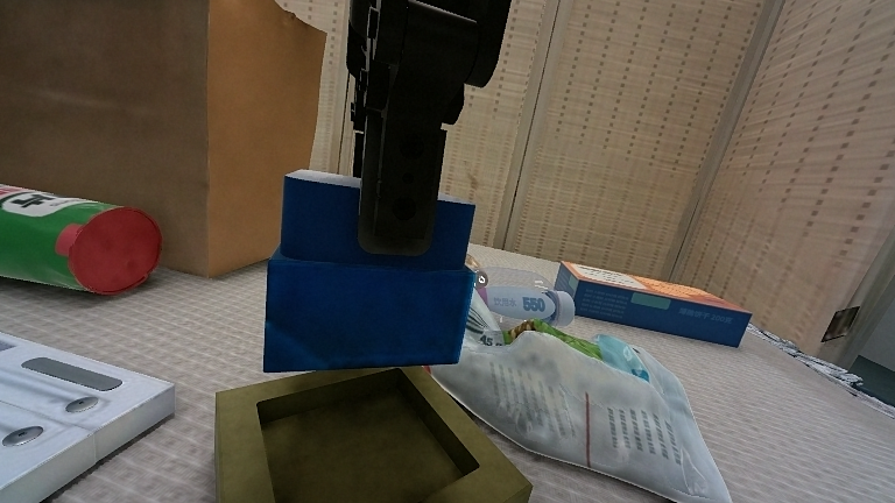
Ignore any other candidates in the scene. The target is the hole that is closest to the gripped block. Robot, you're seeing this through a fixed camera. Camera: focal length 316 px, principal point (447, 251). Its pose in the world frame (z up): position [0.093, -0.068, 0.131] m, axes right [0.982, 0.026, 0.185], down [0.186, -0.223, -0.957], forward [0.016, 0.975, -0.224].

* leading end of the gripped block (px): (363, 322)
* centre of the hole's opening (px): (364, 433)
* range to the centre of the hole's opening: 14.5 cm
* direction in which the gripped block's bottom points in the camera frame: [-0.17, 0.96, 0.23]
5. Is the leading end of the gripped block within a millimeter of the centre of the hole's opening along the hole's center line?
no
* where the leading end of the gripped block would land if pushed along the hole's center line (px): (354, 392)
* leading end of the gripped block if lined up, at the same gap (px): (376, 353)
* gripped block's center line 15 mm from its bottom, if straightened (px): (368, 289)
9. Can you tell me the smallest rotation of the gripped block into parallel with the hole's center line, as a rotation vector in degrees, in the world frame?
[0, 1, 0]
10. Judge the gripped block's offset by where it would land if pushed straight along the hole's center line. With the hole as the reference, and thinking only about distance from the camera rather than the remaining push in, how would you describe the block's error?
Further from the camera than the target
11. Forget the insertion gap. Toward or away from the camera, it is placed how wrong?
Too far away from the camera
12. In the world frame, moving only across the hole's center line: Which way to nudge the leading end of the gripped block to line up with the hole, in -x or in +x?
+x
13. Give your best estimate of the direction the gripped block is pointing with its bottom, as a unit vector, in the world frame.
[0.01, 0.00, -1.00]
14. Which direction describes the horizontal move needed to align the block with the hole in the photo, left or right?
Right
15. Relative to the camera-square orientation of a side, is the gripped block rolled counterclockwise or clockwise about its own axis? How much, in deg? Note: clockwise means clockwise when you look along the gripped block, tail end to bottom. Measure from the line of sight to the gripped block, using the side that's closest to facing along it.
8° counterclockwise
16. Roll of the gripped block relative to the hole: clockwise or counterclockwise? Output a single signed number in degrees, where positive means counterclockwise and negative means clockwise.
-18
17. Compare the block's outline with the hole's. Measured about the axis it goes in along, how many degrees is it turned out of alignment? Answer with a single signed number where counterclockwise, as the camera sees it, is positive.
-18 degrees
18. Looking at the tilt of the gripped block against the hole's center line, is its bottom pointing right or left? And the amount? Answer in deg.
1° right
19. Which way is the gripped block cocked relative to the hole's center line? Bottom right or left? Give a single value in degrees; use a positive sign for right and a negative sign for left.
1
